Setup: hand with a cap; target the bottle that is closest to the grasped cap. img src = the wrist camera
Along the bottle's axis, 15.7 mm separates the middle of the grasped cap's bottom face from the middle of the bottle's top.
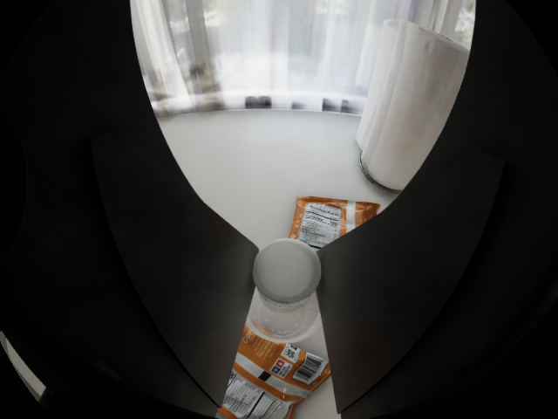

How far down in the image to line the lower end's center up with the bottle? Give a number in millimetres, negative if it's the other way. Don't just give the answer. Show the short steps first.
Lower end at (286, 277), bottle at (285, 285)
Gap along the axis ≈ 15.7 mm
Pushed straight on, it lands at (285, 284)
Its miss has a component of 1.0 px up in the image
Scale that way ≈ 1.81 px/mm
Offset = 1.0 / 1.81 = 0.6 mm
=> +0.6
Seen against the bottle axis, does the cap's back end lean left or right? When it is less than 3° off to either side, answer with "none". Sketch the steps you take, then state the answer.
Lower end at (286, 277)
10 mm back along its center line: (287, 272)
If it were straight, that would be at (287, 271)
The difference has a component of 0.2 px left
At about 2.4 px/mm, that's 0.2 / 2.4 = 0.1 mm
Its back end leans asin(0.1 / 10) = 1° that way, so its lower end points right
=> none
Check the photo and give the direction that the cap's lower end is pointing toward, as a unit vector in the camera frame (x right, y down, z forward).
[0.01, 0.52, 0.85]
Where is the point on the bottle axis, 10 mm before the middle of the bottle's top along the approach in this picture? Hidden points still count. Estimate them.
(285, 281)
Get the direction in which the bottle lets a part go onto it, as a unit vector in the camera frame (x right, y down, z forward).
[0.00, 0.54, 0.84]
